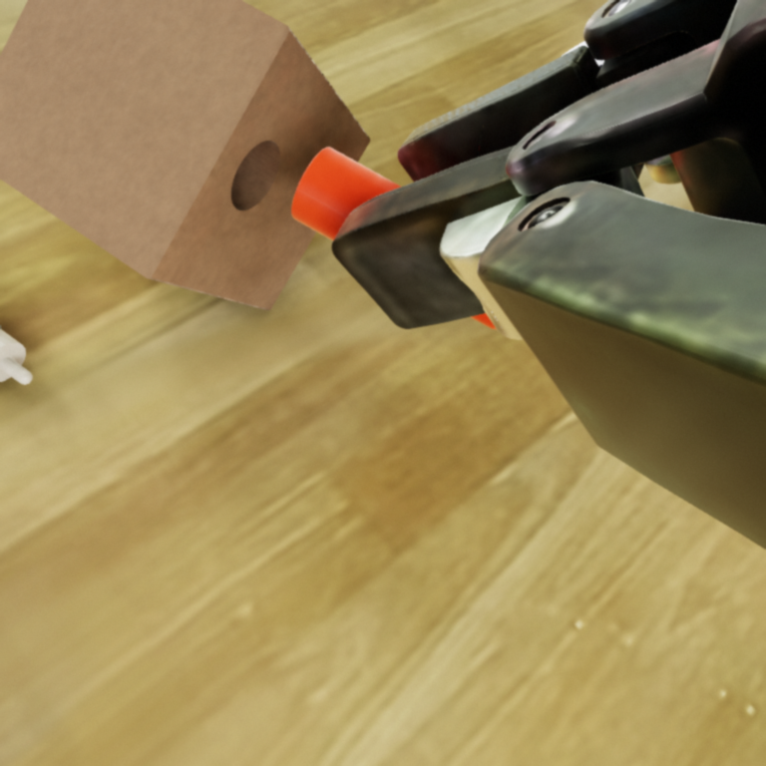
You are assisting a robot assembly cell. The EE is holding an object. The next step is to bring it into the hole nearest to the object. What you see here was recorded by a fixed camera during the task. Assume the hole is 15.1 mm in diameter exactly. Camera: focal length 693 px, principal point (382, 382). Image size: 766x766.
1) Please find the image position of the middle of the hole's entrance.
(256, 176)

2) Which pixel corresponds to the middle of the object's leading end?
(311, 183)

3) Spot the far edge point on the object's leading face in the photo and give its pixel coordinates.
(320, 189)

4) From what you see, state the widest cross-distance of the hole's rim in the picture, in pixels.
77 px

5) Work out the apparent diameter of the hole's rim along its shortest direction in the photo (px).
38 px

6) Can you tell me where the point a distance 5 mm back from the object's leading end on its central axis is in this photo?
(335, 196)

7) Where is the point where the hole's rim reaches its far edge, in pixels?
(272, 185)

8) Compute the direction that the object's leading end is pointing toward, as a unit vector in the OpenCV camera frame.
[-0.86, -0.50, 0.06]

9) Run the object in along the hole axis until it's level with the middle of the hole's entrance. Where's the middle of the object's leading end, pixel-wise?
(249, 145)

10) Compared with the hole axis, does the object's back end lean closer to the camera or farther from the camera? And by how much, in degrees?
Farther, 8 degrees

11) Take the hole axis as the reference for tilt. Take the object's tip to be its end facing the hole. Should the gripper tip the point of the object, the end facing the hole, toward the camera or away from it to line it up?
Away from it

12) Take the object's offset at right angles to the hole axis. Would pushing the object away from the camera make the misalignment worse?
No

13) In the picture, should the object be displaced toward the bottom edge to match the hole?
Yes

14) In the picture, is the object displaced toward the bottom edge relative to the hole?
No
